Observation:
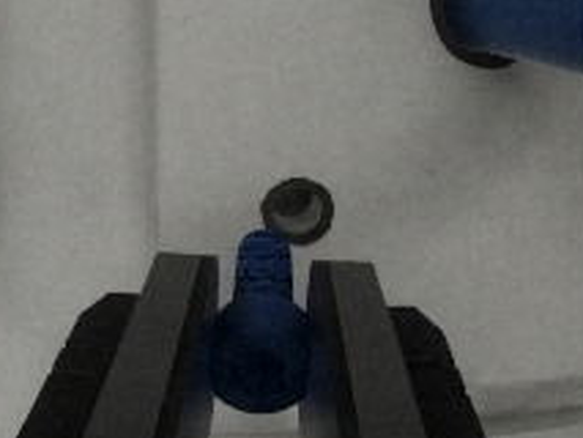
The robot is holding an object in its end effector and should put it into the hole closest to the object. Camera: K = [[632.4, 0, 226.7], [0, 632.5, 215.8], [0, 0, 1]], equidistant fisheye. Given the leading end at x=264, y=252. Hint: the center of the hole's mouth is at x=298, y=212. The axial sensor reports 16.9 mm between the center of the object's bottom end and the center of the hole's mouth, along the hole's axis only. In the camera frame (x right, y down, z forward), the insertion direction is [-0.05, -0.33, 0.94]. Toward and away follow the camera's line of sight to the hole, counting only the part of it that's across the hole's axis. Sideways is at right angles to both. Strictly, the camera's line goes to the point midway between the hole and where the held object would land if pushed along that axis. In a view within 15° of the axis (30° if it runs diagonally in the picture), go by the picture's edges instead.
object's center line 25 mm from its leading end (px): x=261, y=360
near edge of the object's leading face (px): x=255, y=229
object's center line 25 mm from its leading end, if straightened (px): x=286, y=338
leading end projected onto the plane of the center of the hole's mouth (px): x=254, y=214
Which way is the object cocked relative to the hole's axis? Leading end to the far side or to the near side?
near side
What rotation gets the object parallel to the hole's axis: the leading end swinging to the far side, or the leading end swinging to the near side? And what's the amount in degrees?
far side, 4.1°
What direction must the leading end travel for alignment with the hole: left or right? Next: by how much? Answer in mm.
right, 7.3 mm
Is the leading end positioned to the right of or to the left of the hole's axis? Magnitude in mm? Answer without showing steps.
left, 7.3 mm
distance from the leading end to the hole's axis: 7.6 mm
